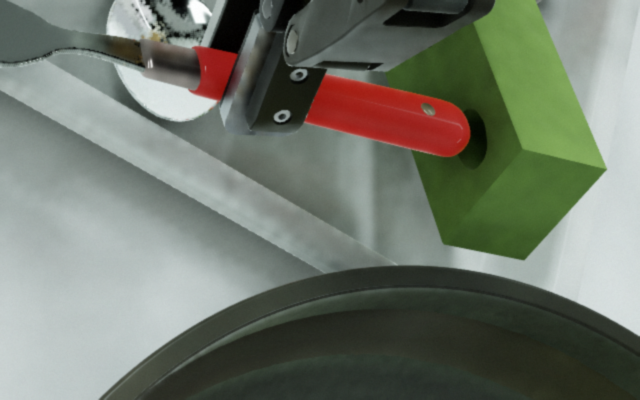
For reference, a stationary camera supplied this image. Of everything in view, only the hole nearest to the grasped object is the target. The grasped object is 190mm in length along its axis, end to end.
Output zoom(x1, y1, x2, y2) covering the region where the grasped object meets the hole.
zoom(280, 0, 530, 250)
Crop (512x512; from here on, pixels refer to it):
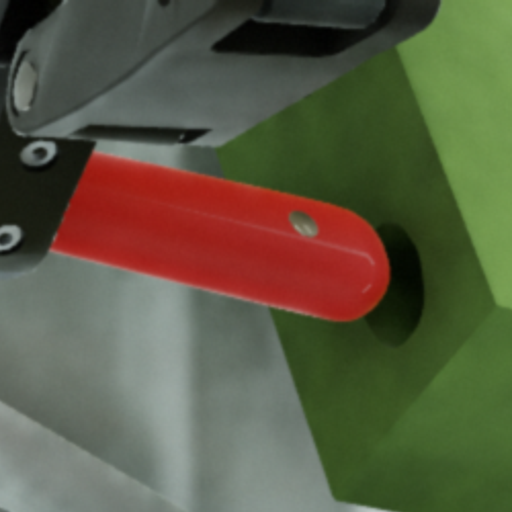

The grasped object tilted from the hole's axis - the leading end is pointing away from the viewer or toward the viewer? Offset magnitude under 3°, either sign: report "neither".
neither

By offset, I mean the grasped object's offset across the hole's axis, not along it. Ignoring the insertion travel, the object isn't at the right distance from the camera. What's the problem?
It's too close to the camera.

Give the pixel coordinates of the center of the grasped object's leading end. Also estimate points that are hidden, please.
x=379, y=273

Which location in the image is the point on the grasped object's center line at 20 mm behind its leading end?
x=260, y=245

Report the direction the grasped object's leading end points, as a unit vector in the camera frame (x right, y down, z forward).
[0.84, 0.17, 0.51]

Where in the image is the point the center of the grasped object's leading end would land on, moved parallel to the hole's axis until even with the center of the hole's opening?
x=398, y=278

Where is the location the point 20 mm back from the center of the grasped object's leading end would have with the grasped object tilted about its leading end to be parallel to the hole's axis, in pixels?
x=259, y=244
